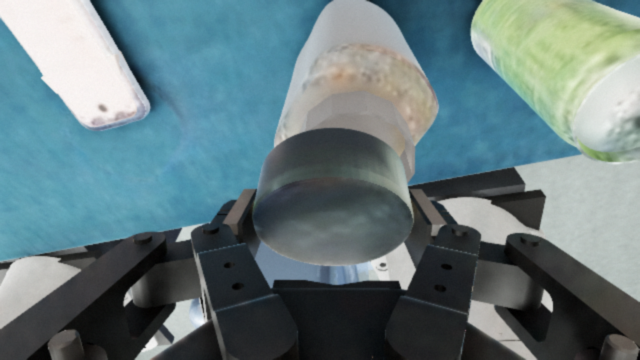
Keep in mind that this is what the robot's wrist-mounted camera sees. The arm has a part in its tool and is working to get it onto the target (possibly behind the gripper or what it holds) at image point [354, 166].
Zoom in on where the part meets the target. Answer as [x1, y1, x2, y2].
[190, 20, 490, 320]
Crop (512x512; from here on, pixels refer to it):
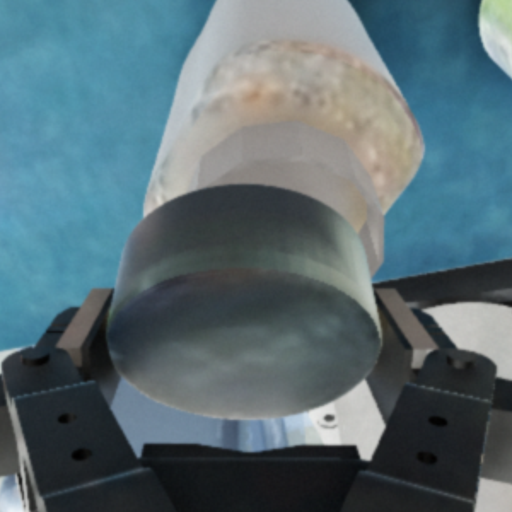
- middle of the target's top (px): (281, 249)
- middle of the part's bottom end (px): (243, 275)
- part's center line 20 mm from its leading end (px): (243, 342)
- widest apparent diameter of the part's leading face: 245 px
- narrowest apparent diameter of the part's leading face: 161 px
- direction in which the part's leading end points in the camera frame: [0.02, -0.76, 0.65]
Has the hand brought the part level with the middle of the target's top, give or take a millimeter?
no
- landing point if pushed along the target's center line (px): (243, 248)
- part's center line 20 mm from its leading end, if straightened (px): (242, 330)
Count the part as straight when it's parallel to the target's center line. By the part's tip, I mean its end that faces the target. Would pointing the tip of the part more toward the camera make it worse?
Yes
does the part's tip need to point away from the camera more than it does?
yes
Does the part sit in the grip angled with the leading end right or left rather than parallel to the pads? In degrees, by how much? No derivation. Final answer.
0 degrees
